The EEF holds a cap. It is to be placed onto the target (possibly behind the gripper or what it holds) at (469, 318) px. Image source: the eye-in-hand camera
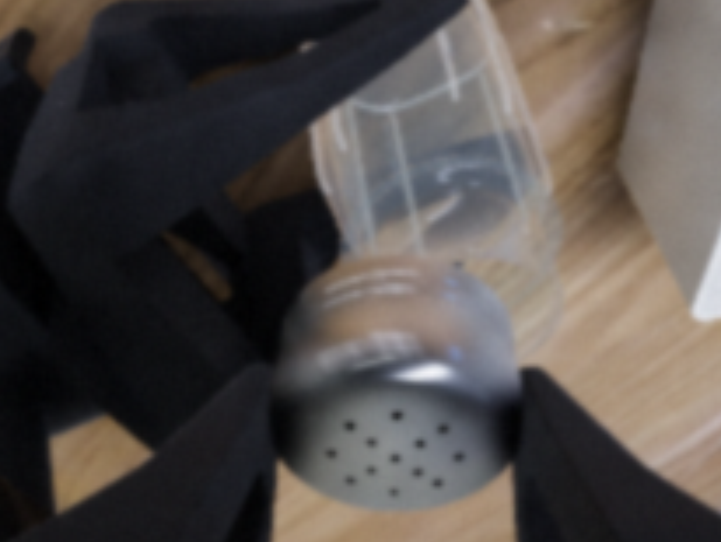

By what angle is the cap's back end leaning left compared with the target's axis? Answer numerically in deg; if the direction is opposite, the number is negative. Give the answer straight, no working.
6
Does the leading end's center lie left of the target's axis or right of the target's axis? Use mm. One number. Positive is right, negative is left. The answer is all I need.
-11.1
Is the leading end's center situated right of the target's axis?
No
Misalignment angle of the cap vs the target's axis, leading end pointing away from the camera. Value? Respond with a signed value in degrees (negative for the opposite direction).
6
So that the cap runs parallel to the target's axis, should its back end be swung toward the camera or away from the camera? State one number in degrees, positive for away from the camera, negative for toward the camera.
6
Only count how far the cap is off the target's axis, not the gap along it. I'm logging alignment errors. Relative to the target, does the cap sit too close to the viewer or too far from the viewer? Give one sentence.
It sits too close to the viewer.
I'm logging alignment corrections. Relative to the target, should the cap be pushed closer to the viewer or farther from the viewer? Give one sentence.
It should be pushed farther from the viewer.
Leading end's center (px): (397, 344)
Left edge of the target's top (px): (371, 336)
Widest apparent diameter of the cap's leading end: 231 px
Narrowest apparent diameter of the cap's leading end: 164 px
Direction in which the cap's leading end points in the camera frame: [0.01, -0.43, 0.90]
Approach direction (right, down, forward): [-0.10, -0.50, 0.86]
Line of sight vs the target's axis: 48 degrees
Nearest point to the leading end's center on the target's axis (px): (475, 346)
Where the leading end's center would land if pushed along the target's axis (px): (393, 316)
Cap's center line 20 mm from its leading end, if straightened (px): (414, 458)
